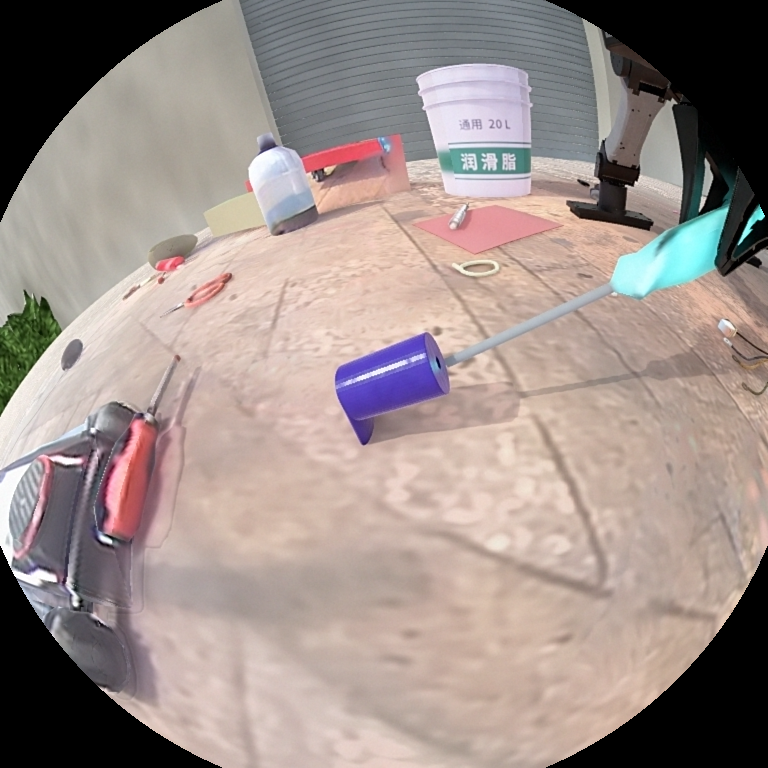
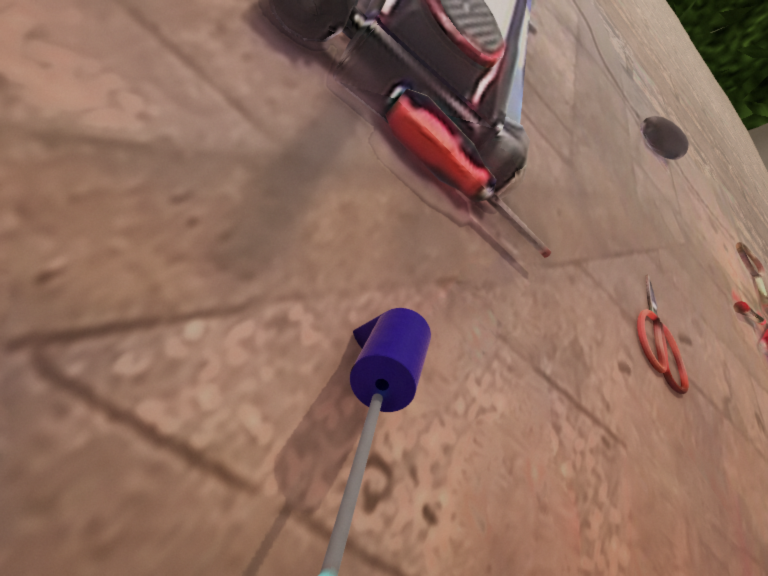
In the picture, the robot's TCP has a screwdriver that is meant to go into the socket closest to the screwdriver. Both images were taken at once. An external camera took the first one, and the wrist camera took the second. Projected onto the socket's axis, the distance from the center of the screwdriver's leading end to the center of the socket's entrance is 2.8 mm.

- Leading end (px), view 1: (446, 363)
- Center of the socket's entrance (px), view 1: (438, 362)
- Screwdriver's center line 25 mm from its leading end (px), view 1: (489, 343)
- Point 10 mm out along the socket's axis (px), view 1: (456, 356)
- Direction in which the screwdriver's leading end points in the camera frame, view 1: [-0.79, 0.37, 0.49]
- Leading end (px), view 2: (377, 398)
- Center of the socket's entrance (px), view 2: (382, 384)
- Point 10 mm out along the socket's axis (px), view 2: (376, 397)
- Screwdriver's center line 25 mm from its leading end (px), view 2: (368, 429)
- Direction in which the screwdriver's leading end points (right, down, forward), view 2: [0.14, -0.31, 0.94]
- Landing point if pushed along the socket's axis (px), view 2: (378, 394)
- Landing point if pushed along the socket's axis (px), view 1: (441, 364)
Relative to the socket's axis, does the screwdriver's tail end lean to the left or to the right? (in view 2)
Right
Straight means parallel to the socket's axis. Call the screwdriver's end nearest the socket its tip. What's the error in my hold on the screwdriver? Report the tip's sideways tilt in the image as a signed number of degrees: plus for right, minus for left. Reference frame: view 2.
-4°
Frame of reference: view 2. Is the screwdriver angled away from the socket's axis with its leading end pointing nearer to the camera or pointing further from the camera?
Further
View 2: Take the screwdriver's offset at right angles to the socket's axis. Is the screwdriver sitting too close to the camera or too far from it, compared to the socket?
Too far
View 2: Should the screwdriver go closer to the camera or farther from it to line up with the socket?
Closer
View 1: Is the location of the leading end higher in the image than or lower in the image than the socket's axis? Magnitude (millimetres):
1.5 mm lower
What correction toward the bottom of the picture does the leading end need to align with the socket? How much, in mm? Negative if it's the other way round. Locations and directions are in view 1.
-1.5
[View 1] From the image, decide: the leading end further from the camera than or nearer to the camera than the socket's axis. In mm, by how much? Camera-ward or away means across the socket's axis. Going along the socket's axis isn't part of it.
6.2 mm further
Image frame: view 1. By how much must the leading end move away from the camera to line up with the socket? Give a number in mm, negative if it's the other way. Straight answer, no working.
-6.2
